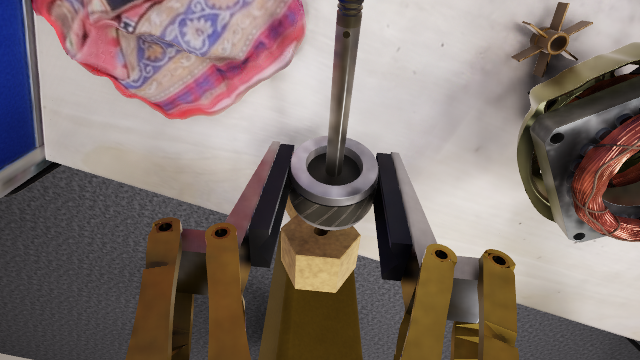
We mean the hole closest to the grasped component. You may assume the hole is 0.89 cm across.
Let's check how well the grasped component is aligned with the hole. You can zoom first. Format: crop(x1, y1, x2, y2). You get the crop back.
crop(280, 160, 380, 260)
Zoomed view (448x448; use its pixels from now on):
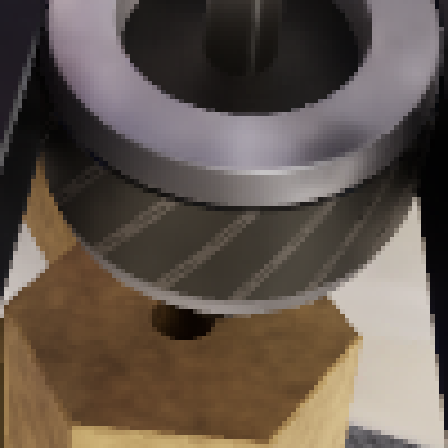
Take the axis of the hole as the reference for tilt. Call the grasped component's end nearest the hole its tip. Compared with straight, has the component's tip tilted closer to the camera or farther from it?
Farther from the camera.
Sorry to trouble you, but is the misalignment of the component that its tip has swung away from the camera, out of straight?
Yes
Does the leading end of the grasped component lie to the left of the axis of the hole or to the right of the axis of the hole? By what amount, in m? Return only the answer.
0.004 m right
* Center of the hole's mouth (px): (182, 317)
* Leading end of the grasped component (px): (215, 297)
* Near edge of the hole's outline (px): (180, 340)
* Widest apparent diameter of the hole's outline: 65 px
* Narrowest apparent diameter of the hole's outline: 44 px
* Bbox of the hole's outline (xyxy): [150, 295, 214, 340]
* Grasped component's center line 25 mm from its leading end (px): (226, 184)
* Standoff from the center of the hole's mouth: 0.004 m
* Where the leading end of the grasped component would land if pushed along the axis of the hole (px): (213, 317)
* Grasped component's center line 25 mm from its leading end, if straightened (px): (229, 149)
